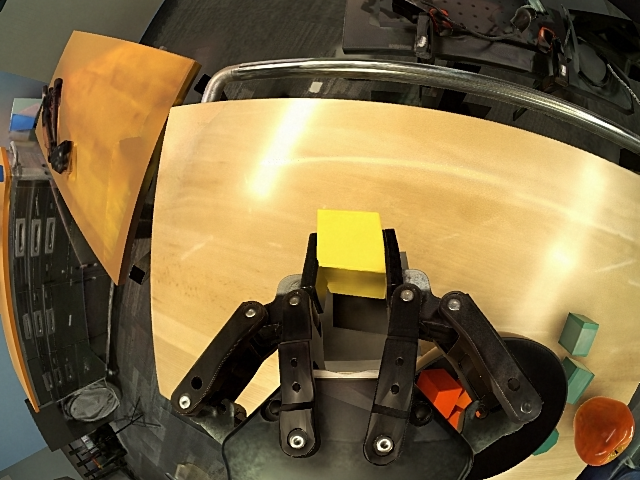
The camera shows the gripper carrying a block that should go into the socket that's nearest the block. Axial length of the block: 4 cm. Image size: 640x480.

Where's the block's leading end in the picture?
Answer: (355, 270)

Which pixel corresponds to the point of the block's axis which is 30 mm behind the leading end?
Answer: (351, 247)

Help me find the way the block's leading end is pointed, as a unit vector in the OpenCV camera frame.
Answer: [0.19, 0.49, 0.85]

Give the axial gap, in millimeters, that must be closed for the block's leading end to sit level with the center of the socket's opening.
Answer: 6 mm

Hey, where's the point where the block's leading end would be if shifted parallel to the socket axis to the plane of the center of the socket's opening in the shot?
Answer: (355, 275)

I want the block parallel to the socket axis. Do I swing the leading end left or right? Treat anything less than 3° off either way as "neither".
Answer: left

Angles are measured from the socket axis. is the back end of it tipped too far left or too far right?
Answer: left

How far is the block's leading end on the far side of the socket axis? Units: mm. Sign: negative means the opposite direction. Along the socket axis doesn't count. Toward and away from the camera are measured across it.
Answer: 19

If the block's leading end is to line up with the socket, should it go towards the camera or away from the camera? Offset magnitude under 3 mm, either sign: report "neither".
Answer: towards

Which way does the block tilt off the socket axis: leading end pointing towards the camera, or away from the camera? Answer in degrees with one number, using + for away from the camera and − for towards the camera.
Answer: 8.2

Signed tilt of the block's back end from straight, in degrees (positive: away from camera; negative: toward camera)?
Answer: -8.2°
